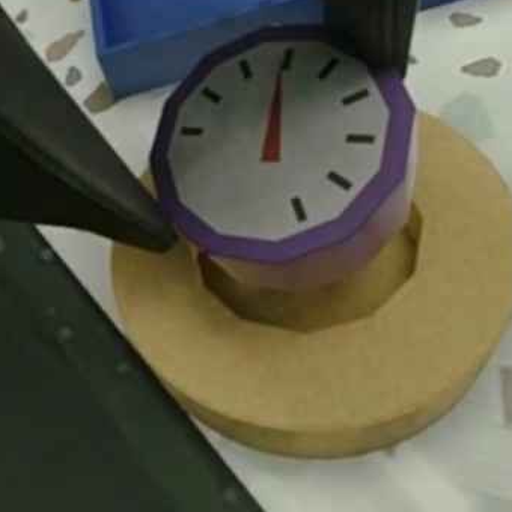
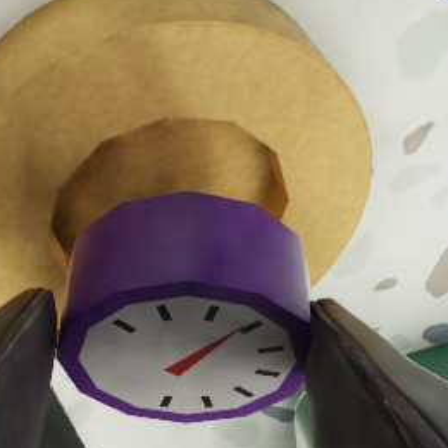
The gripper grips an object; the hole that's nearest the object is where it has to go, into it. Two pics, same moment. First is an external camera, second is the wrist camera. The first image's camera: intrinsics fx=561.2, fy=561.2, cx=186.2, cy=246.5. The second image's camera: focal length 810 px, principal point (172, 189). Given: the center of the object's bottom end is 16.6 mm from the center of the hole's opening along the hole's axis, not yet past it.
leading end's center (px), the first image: (293, 181)
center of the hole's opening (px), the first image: (300, 227)
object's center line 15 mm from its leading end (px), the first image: (276, 148)
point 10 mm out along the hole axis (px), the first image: (298, 200)
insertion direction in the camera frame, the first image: [0.21, 0.54, 0.81]
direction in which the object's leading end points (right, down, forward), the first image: [0.36, 0.31, 0.88]
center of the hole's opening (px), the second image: (171, 220)
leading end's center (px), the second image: (187, 272)
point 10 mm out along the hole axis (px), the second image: (182, 251)
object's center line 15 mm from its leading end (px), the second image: (187, 337)
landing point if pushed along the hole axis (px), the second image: (168, 219)
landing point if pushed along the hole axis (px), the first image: (297, 227)

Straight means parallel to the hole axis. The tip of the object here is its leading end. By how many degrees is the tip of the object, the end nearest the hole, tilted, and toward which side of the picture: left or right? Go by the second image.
16° to the right

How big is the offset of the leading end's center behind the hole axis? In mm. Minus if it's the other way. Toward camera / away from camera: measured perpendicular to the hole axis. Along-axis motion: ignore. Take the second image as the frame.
0

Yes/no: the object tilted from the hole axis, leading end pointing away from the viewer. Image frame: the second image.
no
